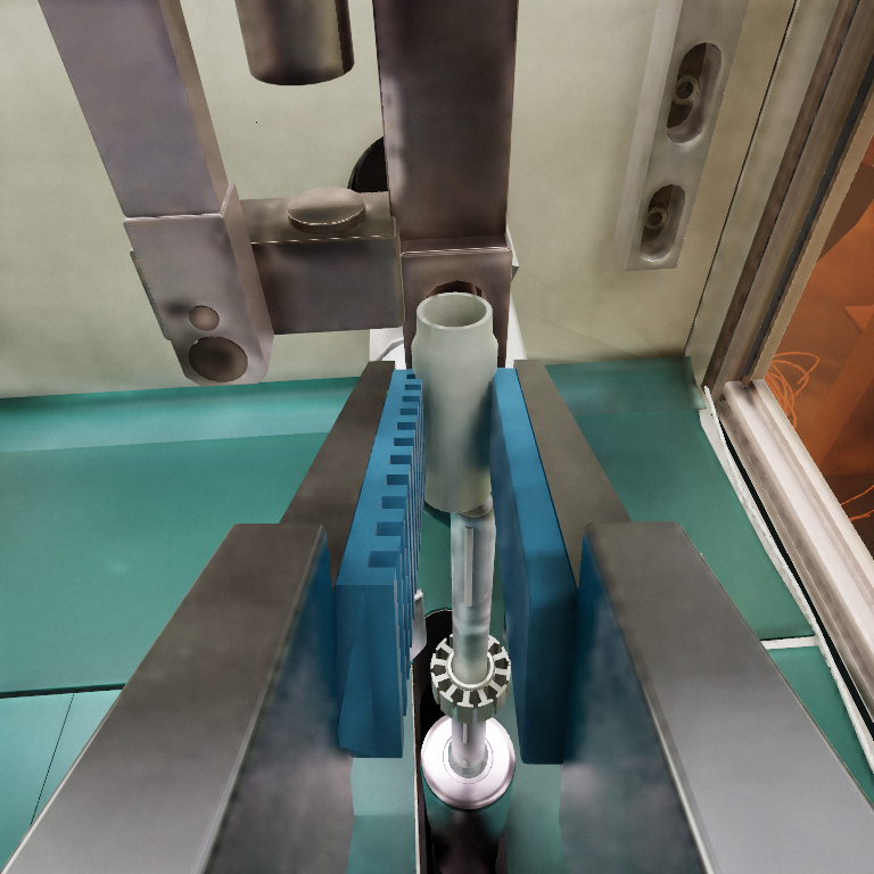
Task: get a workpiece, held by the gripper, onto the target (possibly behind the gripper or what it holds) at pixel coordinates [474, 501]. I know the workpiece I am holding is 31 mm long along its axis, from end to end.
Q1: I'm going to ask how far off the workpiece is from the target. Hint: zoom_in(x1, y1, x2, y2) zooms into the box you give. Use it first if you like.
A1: zoom_in(330, 310, 570, 550)
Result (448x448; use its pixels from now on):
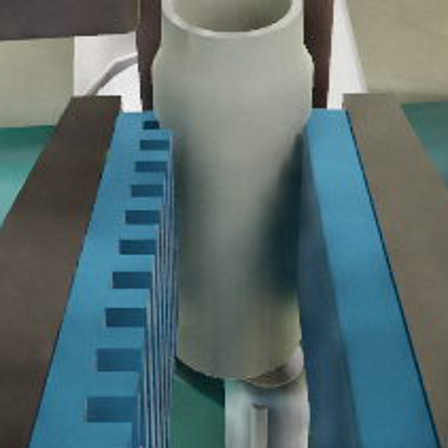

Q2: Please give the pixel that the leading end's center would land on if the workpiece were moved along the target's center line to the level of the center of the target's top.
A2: (233, 356)

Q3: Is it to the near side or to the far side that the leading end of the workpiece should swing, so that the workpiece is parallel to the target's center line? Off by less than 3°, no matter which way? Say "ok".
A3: far side

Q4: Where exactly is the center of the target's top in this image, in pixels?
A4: (268, 357)

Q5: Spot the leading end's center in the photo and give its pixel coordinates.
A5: (233, 333)

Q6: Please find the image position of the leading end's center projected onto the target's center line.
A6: (269, 334)

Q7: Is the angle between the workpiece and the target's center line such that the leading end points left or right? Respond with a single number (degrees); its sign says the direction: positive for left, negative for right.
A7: 0

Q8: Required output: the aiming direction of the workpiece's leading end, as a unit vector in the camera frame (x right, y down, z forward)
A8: [0.02, 0.76, 0.65]

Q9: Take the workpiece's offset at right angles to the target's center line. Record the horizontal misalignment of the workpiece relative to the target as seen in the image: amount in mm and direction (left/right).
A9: 2.9 mm left

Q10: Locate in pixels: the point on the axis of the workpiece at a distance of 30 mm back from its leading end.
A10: (231, 8)
